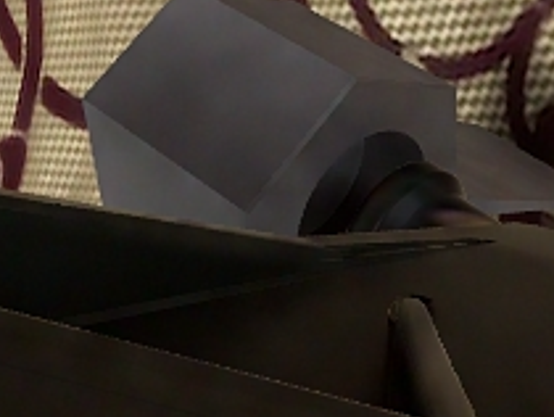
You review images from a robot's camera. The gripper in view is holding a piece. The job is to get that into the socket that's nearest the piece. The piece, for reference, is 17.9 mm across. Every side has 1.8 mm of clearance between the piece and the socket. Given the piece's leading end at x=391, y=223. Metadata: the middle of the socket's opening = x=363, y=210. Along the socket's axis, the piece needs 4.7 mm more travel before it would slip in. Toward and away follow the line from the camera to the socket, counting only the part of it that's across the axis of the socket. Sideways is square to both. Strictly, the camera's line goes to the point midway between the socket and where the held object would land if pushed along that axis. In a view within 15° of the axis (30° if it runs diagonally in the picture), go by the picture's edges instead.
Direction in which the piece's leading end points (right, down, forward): [-0.76, -0.40, 0.51]

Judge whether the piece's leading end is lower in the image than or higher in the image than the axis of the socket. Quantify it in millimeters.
0.5 mm higher
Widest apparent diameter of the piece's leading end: 148 px
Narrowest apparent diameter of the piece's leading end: 74 px

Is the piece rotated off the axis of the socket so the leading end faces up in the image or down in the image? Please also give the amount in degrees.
1° up
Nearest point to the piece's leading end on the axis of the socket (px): x=390, y=227

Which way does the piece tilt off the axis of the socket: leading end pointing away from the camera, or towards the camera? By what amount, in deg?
4° towards
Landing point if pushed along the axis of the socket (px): x=365, y=206
